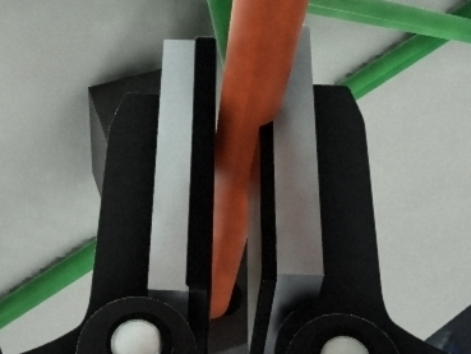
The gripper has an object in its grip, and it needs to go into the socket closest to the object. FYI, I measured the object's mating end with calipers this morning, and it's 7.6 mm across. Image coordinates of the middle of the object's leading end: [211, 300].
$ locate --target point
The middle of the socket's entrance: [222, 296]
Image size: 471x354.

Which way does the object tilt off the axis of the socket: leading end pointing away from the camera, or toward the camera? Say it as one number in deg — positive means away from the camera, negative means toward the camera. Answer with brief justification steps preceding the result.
Leading end at [211, 300]
50 mm back along its center line: [225, 225]
If it were straight, that would be at [231, 188]
The difference has a component of 36.1 px toward the camera
At about 5.4 px/mm, that's 36.1 / 5.4 = 6.7 mm
Its tail end leans asin(6.7 / 50) = 8° that way, so its leading end points away from the camera
Final answer: 8
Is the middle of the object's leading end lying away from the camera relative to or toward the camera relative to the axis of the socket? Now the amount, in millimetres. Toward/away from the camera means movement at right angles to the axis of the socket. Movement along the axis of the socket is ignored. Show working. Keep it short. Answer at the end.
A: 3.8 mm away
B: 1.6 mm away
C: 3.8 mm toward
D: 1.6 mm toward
Leading end at [211, 300], socket at [222, 296]
Gap along the axis ≈ 0.8 mm
Pushed straight in, it lands at [210, 301]
Its miss has a component of 7.3 px toward the camera
Scale that way ≈ 4.55 px/mm
Offset = 7.3 / 4.55 = 1.6 mm
Final answer: D
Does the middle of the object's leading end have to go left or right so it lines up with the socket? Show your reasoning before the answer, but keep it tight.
Leading end at [211, 300], socket at [222, 296]
Gap along the axis ≈ 0.8 mm
Pushed straight in, it lands at [210, 301]
Its miss has a component of 10.6 px left
Scale that way ≈ 4.8 px/mm
Offset = 10.6 / 4.8 = 2.2 mm
Final answer: right
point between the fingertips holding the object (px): [241, 80]
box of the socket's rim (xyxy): [202, 277, 242, 316]
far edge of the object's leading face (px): [214, 282]
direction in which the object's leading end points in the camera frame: [-0.01, 0.46, 0.89]
